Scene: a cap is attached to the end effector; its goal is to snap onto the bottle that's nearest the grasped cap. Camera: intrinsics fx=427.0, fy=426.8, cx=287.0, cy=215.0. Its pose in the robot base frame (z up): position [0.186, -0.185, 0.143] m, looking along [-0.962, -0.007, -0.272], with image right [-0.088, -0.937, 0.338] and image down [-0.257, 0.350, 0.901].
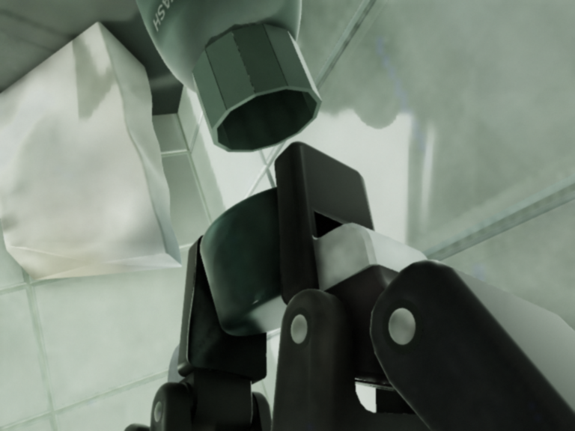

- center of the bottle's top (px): (267, 123)
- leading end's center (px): (267, 220)
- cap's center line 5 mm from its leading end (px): (274, 237)
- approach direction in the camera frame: [-0.34, -0.90, 0.27]
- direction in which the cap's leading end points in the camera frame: [-0.33, -0.86, 0.40]
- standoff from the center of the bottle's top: 28.6 mm
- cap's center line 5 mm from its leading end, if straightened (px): (274, 238)
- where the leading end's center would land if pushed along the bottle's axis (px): (234, 127)
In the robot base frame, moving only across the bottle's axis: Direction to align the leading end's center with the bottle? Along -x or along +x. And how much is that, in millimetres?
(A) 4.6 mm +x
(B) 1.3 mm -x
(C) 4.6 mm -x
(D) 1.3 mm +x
C
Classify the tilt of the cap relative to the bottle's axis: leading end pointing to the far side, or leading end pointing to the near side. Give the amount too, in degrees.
8° to the far side
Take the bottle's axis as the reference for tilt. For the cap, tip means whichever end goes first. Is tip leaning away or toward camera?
away
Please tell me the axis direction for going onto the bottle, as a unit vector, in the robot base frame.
[0.00, 0.00, -1.00]
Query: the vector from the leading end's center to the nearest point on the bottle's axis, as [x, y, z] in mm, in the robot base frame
[-4.6, -9.1, 0.0]
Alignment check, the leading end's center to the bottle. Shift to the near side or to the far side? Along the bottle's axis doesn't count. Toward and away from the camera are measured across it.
far side
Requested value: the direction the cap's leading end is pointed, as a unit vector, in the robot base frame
[-0.13, 0.01, -0.99]
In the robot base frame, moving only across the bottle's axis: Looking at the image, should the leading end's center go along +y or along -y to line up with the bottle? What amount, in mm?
9.1 mm -y
